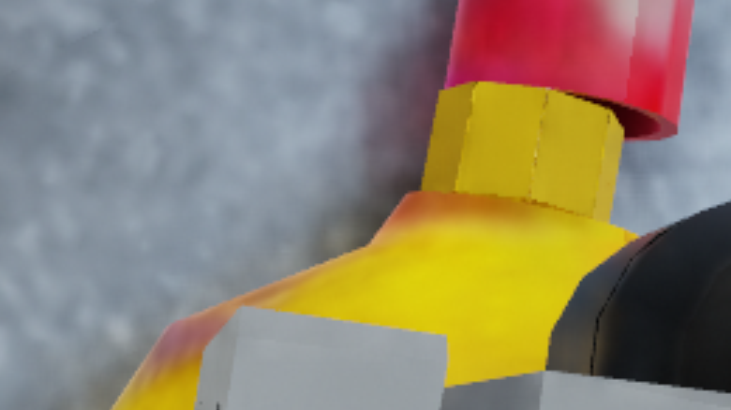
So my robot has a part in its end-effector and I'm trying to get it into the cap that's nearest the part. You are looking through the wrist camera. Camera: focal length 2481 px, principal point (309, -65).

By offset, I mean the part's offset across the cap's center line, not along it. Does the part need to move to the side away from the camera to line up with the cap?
Yes
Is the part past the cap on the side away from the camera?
No
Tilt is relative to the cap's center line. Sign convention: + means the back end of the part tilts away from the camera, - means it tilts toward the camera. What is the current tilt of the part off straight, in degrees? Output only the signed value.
-4
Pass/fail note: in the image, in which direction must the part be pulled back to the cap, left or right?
Right
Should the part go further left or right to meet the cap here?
right
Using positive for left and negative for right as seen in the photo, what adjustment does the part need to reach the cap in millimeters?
-2.4 mm
